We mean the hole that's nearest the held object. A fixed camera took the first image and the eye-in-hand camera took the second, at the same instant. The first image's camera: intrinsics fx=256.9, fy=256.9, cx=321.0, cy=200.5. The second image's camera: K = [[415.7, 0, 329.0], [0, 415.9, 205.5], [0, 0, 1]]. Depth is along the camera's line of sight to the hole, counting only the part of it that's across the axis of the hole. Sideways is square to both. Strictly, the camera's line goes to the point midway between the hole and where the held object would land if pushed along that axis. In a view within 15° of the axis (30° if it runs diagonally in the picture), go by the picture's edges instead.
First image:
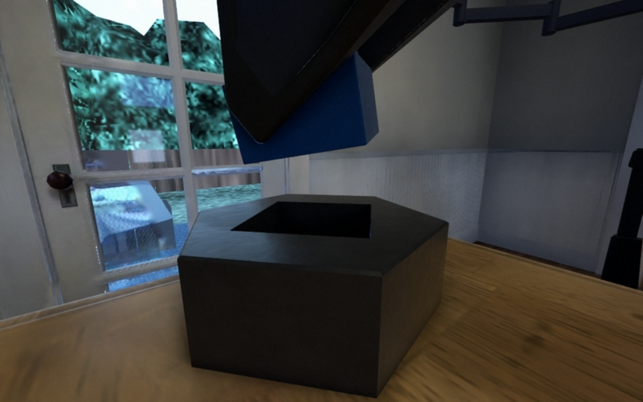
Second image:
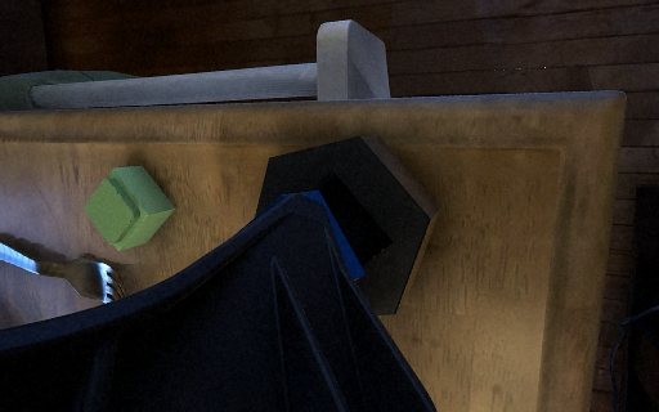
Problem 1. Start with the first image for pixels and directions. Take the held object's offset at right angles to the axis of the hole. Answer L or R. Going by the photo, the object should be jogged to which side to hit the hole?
L
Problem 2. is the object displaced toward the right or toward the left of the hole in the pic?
toward the right
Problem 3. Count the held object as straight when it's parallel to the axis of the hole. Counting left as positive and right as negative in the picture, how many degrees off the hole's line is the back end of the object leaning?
10°
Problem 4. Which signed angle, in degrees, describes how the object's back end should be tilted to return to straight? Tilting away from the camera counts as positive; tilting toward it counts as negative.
+5°
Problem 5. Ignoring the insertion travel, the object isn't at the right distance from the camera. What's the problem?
It's too close to the camera.
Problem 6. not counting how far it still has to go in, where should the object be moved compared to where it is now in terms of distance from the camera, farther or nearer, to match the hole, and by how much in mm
farther, 1 mm
